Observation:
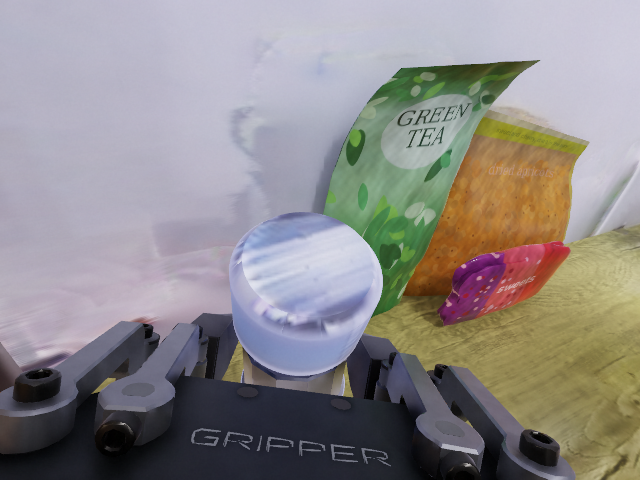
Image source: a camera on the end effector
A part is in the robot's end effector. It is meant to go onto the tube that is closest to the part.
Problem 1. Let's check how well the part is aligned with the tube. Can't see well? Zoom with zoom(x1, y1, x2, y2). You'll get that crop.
zoom(150, 160, 450, 460)
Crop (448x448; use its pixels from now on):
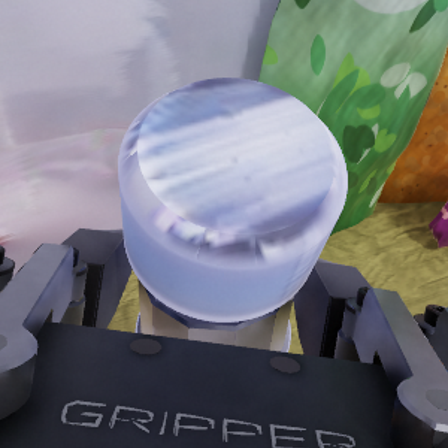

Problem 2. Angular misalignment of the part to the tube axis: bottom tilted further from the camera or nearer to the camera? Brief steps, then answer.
Bottom at (222, 228)
30 mm back along its center line: (236, 160)
If it were straight, that would be at (229, 138)
The difference has a component of 18.2 px nearer to the camera
At about 2.69 px/mm, that's 18.2 / 2.69 = 6.8 mm
Its tail end leans asin(6.8 / 30) = 13° that way, so its bottom points further from the camera
Final answer: Further

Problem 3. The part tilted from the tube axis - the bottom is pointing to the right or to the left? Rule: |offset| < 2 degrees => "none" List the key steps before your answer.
Bottom at (222, 228)
30 mm back along its center line: (236, 160)
If it were straight, that would be at (229, 138)
The difference has a component of 8.2 px to the right
At about 4.36 px/mm, that's 8.2 / 4.36 = 1.9 mm
Its tail end leans asin(1.9 / 30) = 4° that way, so its bottom points to the left
Final answer: Left

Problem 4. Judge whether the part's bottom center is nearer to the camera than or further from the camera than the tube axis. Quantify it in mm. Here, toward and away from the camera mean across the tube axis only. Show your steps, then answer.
Bottom at (222, 228), tube at (219, 259)
Gap along the axis ≈ 15.3 mm
Pushed straight on, it lands at (219, 265)
Its miss has a component of 6.2 px nearer to the camera
Scale that way ≈ 2.79 px/mm
Offset = 6.2 / 2.79 = 2.2 mm
Final answer: Nearer, 2.2 mm
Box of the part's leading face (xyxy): [125, 153, 315, 324]
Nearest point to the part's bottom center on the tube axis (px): (221, 222)
